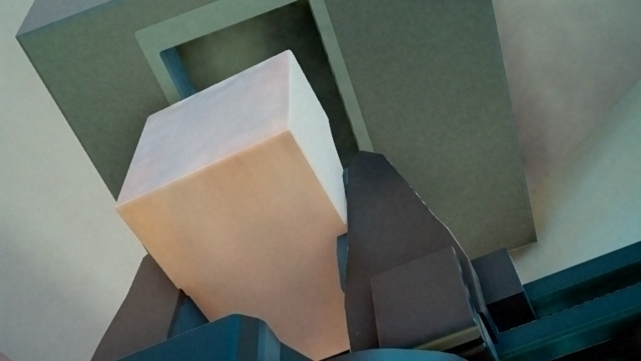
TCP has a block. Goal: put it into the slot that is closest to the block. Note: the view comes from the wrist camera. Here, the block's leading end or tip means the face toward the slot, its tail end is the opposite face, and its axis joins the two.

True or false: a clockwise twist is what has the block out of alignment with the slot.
False
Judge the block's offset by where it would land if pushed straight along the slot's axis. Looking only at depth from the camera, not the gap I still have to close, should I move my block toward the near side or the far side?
Toward the near side.
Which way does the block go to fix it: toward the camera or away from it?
Toward the camera, 3 mm.
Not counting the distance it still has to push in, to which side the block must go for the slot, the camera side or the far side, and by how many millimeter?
To the camera side, 3 mm.
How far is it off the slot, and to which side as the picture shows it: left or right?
1 mm to the left
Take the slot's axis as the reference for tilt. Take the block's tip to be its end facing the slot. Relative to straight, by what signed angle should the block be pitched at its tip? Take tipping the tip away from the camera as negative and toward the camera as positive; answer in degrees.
+2°
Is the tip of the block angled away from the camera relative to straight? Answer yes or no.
yes
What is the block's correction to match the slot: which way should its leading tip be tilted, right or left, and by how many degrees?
Left, 6 degrees
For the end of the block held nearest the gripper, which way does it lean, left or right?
left
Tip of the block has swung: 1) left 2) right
2
